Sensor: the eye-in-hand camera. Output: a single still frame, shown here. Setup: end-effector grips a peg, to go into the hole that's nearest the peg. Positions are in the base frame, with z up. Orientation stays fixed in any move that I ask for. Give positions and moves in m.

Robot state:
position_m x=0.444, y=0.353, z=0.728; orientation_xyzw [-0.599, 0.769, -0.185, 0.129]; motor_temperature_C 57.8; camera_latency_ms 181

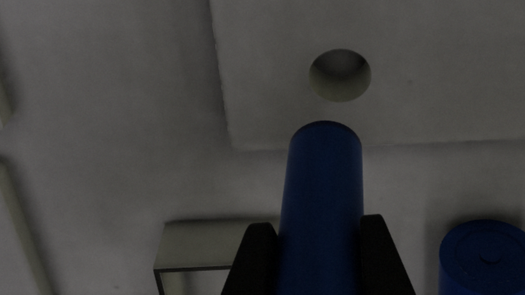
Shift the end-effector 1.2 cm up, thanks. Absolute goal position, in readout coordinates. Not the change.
x=0.444, y=0.353, z=0.740

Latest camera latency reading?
181 ms
